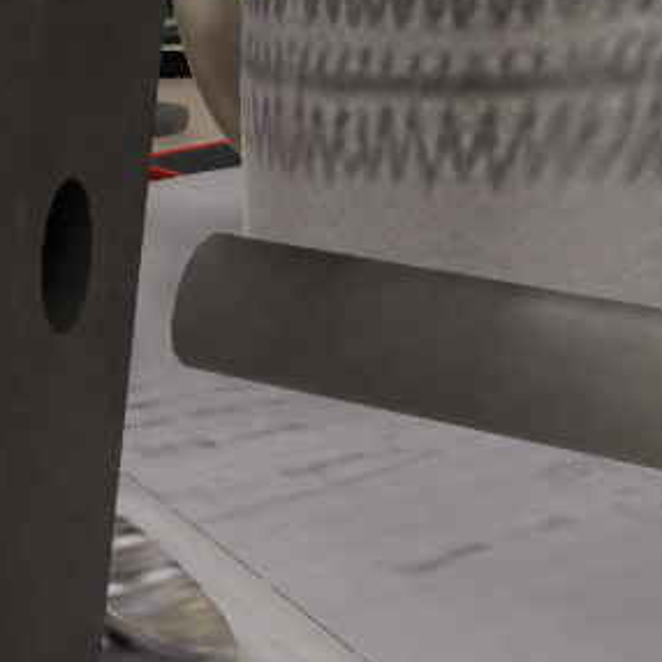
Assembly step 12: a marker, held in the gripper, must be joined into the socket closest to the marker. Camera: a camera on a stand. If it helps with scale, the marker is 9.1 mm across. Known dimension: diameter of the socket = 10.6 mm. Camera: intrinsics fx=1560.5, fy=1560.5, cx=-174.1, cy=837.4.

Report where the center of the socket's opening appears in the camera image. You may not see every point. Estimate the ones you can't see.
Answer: (67, 257)
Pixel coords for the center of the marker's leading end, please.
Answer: (194, 298)
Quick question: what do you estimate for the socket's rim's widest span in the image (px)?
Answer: 156
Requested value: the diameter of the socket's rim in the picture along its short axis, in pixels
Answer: 50
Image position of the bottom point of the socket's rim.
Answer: (61, 335)
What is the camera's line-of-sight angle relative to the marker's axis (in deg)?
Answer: 69
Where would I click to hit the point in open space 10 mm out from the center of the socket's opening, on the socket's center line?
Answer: (206, 261)
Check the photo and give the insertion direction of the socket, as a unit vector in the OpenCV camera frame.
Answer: [-0.88, -0.18, 0.43]
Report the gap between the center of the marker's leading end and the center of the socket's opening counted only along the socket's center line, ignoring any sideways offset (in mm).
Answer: 10
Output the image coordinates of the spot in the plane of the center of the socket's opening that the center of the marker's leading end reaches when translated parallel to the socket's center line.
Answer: (64, 293)
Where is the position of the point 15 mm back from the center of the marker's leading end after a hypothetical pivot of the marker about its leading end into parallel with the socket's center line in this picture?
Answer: (421, 307)
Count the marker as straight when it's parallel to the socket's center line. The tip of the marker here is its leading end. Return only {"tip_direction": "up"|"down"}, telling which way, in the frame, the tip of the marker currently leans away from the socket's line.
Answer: {"tip_direction": "up"}
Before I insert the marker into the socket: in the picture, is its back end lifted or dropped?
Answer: Dropped
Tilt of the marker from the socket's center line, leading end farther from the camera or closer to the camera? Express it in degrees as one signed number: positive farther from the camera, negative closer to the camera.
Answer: 6
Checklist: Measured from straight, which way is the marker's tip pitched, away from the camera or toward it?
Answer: The tip is pitched 6° away from the camera.
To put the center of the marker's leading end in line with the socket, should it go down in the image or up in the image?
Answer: up
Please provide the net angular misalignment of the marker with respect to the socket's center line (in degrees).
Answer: 10
